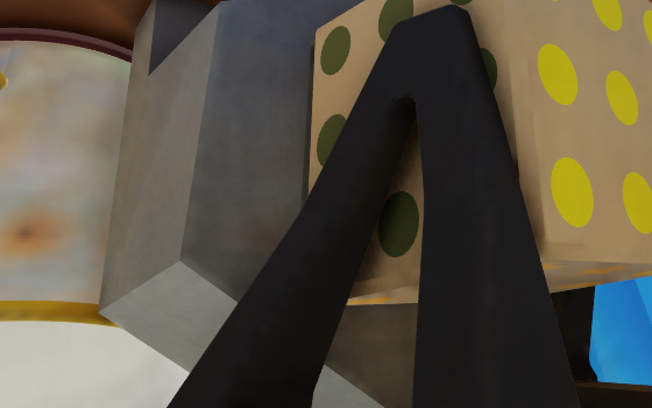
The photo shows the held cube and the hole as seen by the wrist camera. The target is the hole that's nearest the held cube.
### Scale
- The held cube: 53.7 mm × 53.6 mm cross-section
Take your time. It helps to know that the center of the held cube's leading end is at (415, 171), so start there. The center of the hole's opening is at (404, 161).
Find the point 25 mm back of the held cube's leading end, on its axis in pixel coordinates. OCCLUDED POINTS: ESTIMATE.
(499, 141)
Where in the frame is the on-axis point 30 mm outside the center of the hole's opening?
(484, 115)
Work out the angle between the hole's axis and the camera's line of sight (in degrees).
42.7
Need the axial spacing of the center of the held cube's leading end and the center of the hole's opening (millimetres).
19.4
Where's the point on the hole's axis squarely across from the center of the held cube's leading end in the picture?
(454, 132)
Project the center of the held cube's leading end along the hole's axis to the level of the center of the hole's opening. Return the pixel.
(363, 199)
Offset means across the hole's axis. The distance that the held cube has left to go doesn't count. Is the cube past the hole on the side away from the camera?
No
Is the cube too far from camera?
No
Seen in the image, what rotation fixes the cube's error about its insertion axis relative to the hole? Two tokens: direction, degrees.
clockwise 4.3
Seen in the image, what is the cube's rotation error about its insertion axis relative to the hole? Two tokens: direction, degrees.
anticlockwise 4.3
